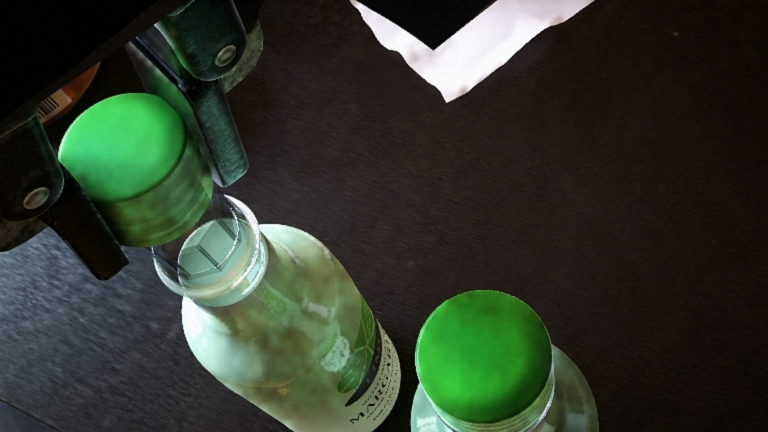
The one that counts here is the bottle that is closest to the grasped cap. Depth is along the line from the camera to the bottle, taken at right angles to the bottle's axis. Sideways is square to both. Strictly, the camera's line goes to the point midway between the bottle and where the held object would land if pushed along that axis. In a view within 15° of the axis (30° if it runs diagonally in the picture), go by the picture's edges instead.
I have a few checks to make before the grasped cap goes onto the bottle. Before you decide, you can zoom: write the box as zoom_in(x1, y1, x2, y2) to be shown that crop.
zoom_in(70, 110, 290, 330)
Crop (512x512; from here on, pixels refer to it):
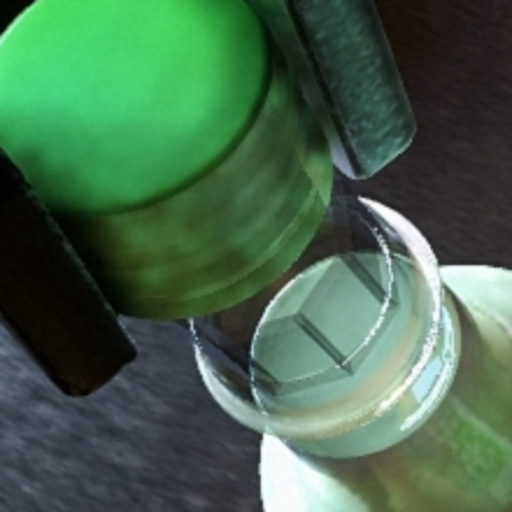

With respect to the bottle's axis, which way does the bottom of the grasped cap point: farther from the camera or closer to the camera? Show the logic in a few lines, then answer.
Bottom at [191, 194]
10 mm back along its center line: [152, 132]
If it were straight, that would be at [144, 145]
The difference has a component of 4.7 px farther from the camera
At about 9.88 px/mm, that's 4.7 / 9.88 = 0.5 mm
Its top leans asin(0.5 / 10) = 3° that way, so its bottom points closer to the camera
Final answer: closer

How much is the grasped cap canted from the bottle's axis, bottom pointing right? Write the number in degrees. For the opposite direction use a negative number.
-7

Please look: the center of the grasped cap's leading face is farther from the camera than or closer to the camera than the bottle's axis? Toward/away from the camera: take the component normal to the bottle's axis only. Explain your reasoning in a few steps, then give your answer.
Bottom at [191, 194], bottle at [248, 243]
Gap along the axis ≈ 9.0 mm
Pushed straight on, it lands at [230, 233]
Its miss has a component of 19.1 px farther from the camera
Scale that way ≈ 9.31 px/mm
Offset = 19.1 / 9.31 = 2.1 mm
Final answer: farther

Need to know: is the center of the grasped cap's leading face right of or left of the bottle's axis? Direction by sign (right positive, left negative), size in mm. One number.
-0.5

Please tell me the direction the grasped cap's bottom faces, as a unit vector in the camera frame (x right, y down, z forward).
[0.11, 0.50, 0.86]

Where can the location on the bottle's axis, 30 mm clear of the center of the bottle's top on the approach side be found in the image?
[105, 97]

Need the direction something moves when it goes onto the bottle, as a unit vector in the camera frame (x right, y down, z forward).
[0.17, 0.38, 0.91]
